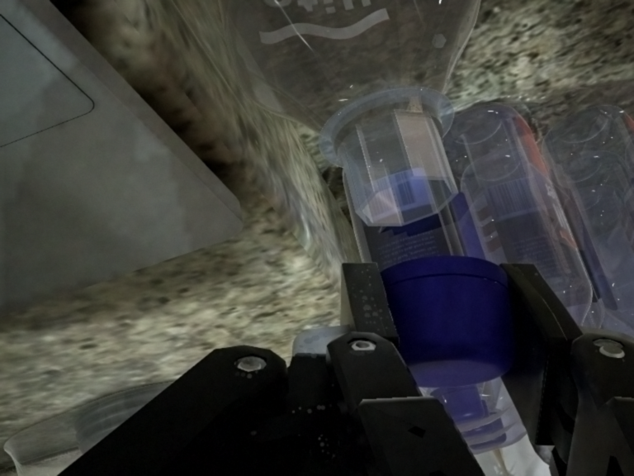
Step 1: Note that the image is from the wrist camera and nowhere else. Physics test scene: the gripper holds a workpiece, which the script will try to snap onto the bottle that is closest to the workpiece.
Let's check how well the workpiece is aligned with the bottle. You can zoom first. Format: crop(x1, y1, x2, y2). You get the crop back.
crop(270, 150, 570, 450)
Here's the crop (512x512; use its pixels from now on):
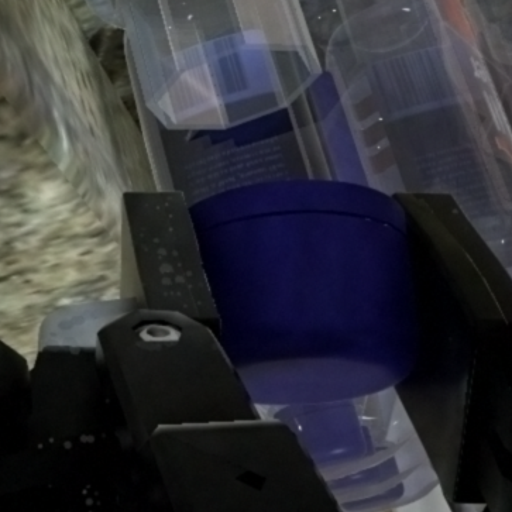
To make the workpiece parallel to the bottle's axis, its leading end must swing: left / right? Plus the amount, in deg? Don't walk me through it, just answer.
11.2° left
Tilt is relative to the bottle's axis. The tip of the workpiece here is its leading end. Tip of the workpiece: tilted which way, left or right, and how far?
11.2° to the right
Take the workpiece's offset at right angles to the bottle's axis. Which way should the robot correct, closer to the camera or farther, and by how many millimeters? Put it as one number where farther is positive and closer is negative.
-3.0 mm
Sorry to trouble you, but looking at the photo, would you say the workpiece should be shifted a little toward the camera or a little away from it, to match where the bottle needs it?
toward
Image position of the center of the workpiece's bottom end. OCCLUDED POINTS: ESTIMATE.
(287, 224)
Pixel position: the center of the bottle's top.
(234, 89)
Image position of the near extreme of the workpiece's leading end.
(276, 179)
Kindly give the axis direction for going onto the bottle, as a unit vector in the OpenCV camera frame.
[-0.20, -0.88, 0.42]
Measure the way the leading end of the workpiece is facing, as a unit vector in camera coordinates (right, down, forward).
[-0.01, -0.91, 0.42]
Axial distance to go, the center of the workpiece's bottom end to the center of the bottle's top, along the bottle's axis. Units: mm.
19.1 mm
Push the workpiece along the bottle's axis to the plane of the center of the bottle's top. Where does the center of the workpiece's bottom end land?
(249, 94)
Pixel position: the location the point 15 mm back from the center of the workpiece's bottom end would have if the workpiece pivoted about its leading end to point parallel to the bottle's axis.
(320, 335)
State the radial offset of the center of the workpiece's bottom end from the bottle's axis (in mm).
3.4
